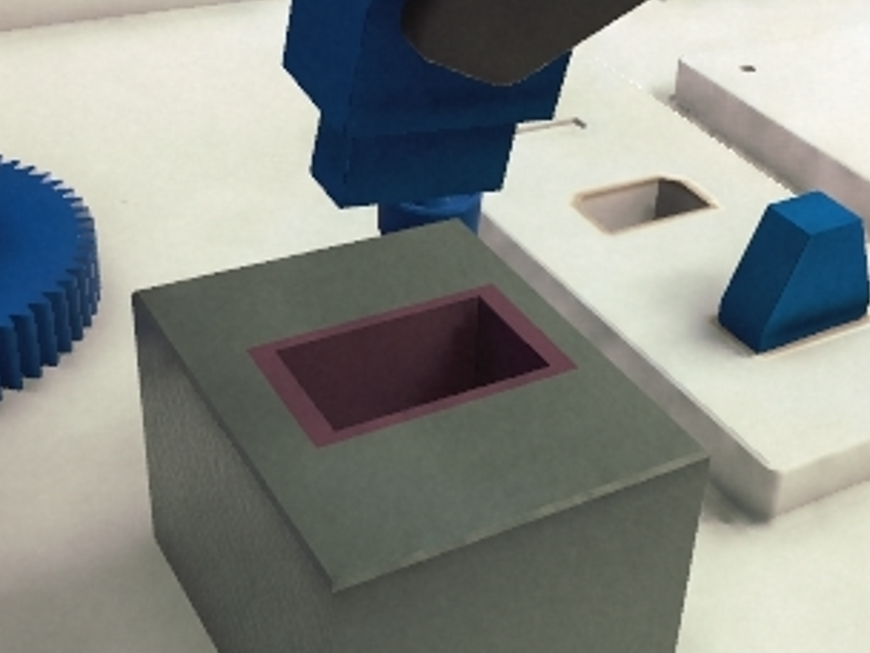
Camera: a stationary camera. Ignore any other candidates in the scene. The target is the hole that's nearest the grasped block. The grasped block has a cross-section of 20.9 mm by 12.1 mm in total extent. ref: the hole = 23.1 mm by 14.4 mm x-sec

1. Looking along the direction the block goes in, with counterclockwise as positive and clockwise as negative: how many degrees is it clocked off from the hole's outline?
2°
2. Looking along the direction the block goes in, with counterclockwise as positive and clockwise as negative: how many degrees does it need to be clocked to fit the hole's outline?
-2°
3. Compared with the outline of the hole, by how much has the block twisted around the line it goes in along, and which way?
Anticlockwise, 2°.
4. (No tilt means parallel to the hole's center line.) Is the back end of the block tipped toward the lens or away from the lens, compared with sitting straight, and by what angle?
Toward the lens, 3°
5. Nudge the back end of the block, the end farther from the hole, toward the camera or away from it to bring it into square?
Away from it
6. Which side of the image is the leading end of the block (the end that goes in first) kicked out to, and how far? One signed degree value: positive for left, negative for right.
10°
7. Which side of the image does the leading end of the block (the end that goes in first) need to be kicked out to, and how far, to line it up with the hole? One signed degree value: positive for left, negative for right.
-10°
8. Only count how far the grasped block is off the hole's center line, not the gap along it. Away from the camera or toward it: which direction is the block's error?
Toward the camera.
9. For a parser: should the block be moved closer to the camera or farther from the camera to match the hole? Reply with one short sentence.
It should be moved farther from the camera.
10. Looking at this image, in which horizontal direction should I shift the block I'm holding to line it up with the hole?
To the right.
